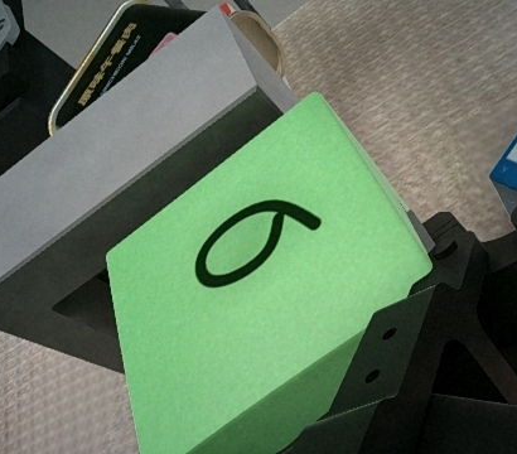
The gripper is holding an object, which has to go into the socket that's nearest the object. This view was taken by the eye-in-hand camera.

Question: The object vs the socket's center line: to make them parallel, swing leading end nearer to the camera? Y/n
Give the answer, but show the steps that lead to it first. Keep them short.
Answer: If it were straight, the object would be seen about 52° from end-on
It's seen about 45° from end-on
Its tail end leans 52 - 45 = 7° nearer to the camera, so its leading end points further from the camera
So: Yes
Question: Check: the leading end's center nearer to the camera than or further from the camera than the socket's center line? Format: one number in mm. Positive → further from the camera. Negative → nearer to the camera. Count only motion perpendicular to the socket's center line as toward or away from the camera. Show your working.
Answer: Leading end at (278, 238), socket at (214, 287)
Gap along the axis ≈ 13.9 mm
Pushed straight in, it lands at (264, 205)
Its miss has a component of 59.6 px nearer to the camera
Scale that way ≈ 1.91 px/mm
Offset = 59.6 / 1.91 = 31.2 mm
So: -31.2
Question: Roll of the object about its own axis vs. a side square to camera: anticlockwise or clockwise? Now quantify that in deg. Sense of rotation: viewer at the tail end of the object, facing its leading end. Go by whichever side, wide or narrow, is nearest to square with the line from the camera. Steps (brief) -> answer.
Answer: Across its leading end, its midline runs from (185, 305) to (376, 166)
Square to the camera, that would run from (166, 287) to (387, 190)
So it's rolled about 18° anticlockwise
So: 18° anticlockwise
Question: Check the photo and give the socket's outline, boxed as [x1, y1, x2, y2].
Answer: [46, 170, 352, 371]
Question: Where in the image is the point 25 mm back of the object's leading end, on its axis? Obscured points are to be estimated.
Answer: (305, 298)
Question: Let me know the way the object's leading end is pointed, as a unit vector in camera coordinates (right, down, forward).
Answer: [-0.33, -0.64, 0.70]
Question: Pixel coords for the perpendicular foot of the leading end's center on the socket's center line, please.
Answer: (224, 319)
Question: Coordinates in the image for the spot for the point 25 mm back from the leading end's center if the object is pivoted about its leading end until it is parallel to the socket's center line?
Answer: (306, 305)
